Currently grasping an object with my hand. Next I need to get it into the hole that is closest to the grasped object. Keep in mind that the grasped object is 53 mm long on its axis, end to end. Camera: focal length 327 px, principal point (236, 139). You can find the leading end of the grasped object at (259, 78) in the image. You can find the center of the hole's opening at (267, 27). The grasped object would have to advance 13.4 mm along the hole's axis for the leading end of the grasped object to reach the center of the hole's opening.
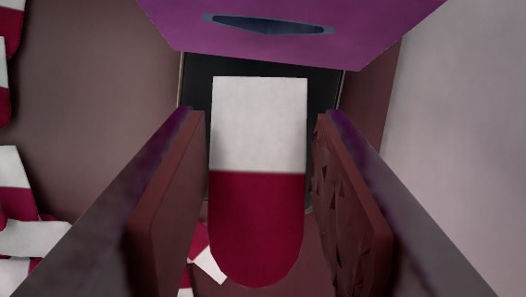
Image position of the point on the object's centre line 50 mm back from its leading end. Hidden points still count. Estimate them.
(253, 273)

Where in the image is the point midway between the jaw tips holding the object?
(257, 151)

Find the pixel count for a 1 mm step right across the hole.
3.9

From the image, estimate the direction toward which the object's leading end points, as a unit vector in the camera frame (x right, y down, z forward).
[0.03, -1.00, 0.02]

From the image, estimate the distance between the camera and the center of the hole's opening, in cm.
9.0 cm

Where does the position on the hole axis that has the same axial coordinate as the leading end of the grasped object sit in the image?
(260, 78)

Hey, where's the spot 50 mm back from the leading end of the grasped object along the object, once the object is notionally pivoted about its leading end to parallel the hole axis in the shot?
(234, 273)

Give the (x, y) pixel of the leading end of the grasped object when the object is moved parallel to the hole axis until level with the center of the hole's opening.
(266, 27)

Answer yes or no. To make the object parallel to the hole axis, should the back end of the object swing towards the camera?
yes

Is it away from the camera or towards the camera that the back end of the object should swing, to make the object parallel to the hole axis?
towards

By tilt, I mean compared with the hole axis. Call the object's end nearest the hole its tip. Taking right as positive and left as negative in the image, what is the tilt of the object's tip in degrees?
-6°

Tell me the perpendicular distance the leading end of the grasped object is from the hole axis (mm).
0 mm
